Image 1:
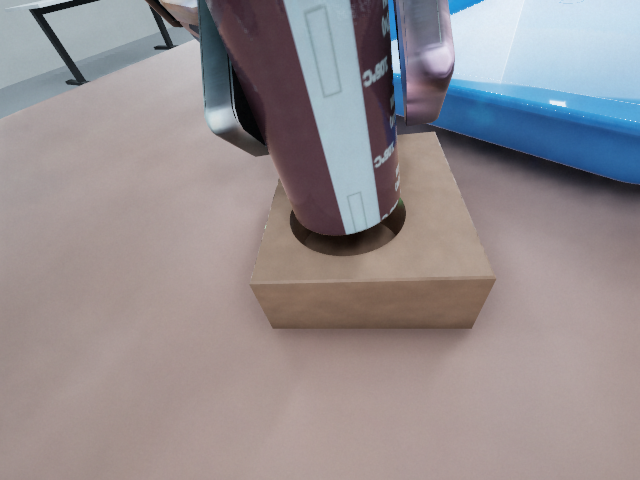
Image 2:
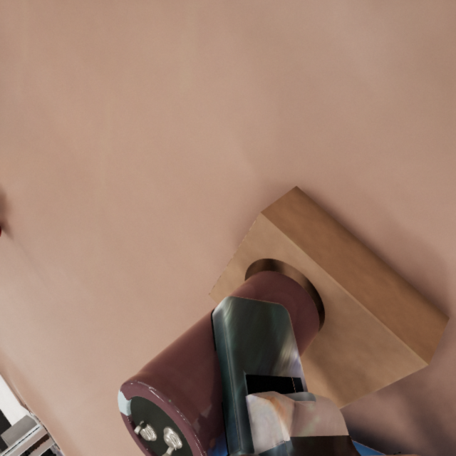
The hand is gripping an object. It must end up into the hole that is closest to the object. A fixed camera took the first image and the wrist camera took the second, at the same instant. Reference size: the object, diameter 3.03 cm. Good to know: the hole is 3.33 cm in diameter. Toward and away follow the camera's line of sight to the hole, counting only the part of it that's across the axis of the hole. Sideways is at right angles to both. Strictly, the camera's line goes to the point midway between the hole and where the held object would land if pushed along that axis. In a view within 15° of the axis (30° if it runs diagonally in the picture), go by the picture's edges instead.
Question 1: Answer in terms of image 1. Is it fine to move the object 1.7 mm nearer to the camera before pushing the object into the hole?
Not yet. Tilt the object's rear end 6° to the right, pivoting on its leading end. Then make that move, and slide it straight in.
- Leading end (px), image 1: (345, 198)
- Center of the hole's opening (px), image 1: (346, 212)
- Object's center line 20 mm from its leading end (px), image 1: (330, 133)
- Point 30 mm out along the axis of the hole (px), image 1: (336, 107)
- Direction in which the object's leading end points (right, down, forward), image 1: [0.25, 0.67, 0.70]
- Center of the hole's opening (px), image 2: (282, 299)
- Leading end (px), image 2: (280, 308)
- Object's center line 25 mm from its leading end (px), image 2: (240, 350)
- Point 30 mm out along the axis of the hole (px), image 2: (230, 353)
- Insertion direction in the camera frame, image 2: [0.62, -0.44, 0.65]
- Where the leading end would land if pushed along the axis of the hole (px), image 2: (285, 302)
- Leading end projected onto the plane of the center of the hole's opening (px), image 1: (346, 208)
